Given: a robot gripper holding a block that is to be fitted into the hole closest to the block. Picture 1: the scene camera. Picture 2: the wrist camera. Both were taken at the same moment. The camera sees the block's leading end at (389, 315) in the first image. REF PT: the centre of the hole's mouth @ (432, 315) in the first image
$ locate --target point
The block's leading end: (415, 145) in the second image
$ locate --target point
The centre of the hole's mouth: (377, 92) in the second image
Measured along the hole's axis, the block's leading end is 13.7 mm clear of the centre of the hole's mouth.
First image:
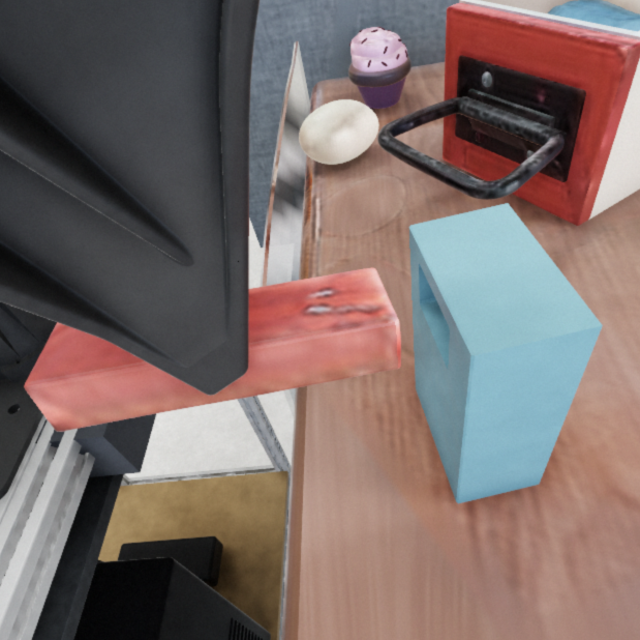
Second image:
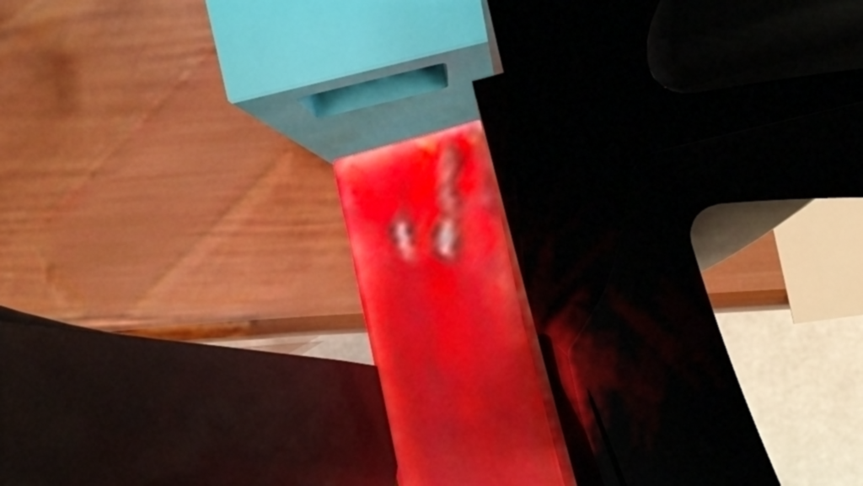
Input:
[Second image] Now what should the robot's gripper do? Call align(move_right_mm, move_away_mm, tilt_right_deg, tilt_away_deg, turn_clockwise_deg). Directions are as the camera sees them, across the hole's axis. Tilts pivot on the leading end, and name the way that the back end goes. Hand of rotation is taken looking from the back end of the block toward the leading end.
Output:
align(-4.9, 9.4, 0, 4, 9)

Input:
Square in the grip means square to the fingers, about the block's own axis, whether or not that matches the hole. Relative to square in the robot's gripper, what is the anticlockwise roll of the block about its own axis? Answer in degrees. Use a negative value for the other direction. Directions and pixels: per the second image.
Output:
2

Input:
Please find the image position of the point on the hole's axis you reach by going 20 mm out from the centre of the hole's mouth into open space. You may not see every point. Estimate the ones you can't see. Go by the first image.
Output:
(365, 330)

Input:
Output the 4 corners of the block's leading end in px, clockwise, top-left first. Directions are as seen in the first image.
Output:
(376, 265), (401, 319), (402, 370), (379, 312)

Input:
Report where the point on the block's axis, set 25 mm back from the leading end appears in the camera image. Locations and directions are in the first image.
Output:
(296, 332)

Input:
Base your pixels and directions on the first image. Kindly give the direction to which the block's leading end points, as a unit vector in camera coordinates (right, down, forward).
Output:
[0.98, -0.18, 0.07]

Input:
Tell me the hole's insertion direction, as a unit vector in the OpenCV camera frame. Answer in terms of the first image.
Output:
[0.97, -0.23, 0.02]

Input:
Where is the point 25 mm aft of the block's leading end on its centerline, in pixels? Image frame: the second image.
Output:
(445, 281)

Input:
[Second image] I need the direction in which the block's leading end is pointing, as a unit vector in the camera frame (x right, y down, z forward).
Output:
[-0.21, -0.97, 0.07]

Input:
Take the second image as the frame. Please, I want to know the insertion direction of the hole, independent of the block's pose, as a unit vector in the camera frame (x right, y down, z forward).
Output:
[-0.22, -0.98, 0.00]

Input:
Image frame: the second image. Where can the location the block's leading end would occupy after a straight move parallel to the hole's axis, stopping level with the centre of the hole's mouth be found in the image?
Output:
(398, 72)

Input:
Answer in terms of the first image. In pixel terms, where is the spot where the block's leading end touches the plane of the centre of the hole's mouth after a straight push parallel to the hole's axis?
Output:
(439, 303)
